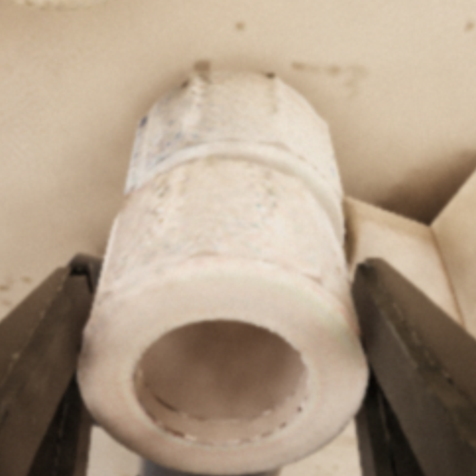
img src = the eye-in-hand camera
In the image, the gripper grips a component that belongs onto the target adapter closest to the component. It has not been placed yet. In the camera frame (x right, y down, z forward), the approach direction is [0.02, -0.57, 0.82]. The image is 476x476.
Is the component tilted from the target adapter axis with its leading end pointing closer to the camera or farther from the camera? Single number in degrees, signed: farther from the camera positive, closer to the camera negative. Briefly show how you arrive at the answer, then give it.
If it were straight, the component would be seen about 44° from end-on
It's seen about 38° from end-on
Its rear end leans 44 - 38 = 6° closer to the camera, so its leading end points farther from the camera
Answer: 6
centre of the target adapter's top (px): (232, 242)
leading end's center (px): (222, 256)
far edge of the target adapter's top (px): (232, 318)
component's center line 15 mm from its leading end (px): (222, 321)
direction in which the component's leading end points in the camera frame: [0.02, -0.48, 0.88]
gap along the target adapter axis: 3.0 mm
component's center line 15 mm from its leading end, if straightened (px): (222, 328)
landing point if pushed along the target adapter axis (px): (222, 244)
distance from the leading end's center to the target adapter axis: 1.7 mm
